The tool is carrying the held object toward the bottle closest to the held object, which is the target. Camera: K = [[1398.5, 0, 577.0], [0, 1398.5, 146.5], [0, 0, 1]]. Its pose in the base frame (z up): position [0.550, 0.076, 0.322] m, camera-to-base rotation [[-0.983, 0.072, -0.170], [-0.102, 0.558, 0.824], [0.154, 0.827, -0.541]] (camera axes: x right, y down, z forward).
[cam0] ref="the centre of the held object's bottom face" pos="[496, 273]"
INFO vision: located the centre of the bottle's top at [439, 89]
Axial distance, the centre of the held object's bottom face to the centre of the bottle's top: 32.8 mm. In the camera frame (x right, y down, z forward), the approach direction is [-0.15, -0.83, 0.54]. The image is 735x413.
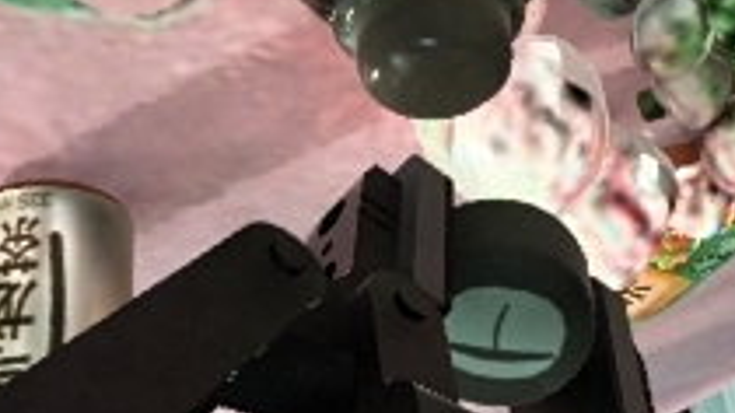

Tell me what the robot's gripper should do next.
Swing the held object's rear end 3° to the right and 27° further from the camera, pivoting on its leading end. Move the held object 5 mm to the left and 5 mm nearer to the camera. Then guide it straight on.
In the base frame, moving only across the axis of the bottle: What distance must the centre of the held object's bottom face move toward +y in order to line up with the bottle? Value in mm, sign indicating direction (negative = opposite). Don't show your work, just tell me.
-5
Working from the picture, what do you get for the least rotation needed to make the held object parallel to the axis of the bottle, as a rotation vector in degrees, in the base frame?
[-26, -6, 0]
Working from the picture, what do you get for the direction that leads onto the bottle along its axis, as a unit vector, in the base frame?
[0.00, 0.00, -1.00]
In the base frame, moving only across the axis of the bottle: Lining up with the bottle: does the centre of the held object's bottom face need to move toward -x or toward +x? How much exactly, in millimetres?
6 mm +x
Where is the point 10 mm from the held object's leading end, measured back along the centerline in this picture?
[498, 312]
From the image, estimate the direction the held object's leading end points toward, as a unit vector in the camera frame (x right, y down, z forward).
[-0.08, -0.50, 0.86]
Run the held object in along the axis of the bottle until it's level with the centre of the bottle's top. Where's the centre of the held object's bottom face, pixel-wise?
[472, 103]
